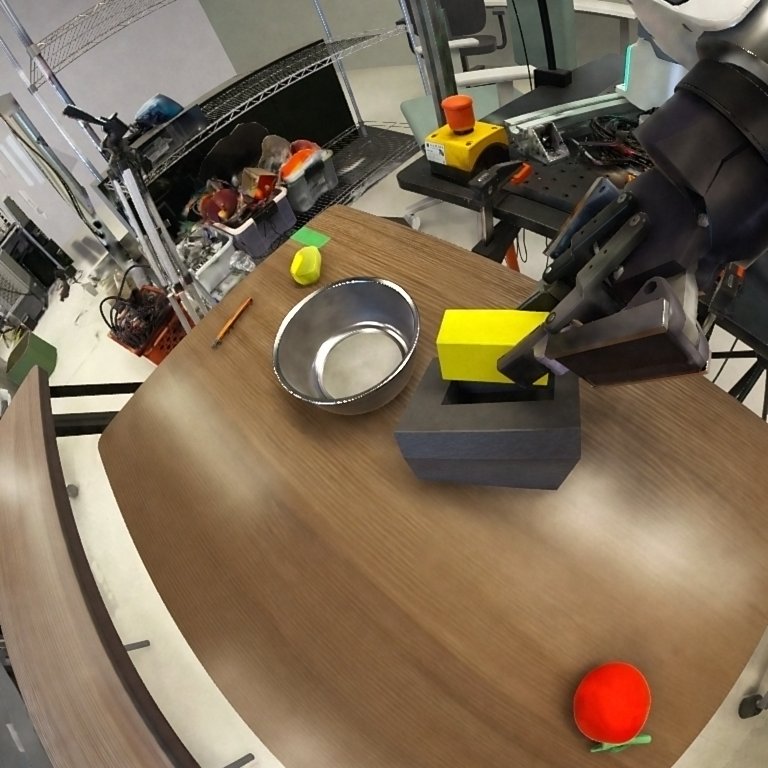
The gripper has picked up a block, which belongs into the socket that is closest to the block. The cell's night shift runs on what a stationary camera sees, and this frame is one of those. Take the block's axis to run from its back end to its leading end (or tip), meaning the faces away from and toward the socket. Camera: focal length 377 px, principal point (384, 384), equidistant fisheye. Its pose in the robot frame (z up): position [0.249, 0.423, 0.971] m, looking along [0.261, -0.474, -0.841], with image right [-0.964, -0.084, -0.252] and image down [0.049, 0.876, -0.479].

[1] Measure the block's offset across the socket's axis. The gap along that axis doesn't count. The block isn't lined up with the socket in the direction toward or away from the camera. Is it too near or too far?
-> Too far
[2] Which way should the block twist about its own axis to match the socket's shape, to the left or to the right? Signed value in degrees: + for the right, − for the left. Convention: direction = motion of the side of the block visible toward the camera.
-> -1
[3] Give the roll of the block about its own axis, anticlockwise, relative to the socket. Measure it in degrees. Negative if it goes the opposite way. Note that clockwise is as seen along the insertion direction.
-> 1
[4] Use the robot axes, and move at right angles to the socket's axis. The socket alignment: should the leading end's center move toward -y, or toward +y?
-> +y
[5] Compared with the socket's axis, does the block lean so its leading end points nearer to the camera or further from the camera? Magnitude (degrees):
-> Further, 14°
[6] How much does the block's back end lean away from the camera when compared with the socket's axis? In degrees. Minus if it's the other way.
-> -14
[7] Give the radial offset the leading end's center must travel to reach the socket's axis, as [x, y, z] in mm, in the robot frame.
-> [0.3, 5.3, 2.7]
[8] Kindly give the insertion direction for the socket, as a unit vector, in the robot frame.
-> [-0.15, 0.46, -0.87]
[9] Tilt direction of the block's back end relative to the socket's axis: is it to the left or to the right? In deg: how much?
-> Right, 7°
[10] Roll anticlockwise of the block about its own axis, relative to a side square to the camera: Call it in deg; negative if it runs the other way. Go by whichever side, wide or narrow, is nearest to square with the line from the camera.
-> -7
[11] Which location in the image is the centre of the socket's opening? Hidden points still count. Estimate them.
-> (499, 384)
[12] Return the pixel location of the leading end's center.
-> (496, 364)
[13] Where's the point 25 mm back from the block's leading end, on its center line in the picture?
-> (495, 331)
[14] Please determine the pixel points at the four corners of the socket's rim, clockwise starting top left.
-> (454, 371), (555, 364), (554, 399), (440, 405)
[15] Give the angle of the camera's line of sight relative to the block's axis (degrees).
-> 45°
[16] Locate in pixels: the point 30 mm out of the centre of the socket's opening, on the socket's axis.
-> (490, 339)
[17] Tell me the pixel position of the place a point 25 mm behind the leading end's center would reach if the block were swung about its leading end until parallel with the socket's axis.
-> (488, 326)
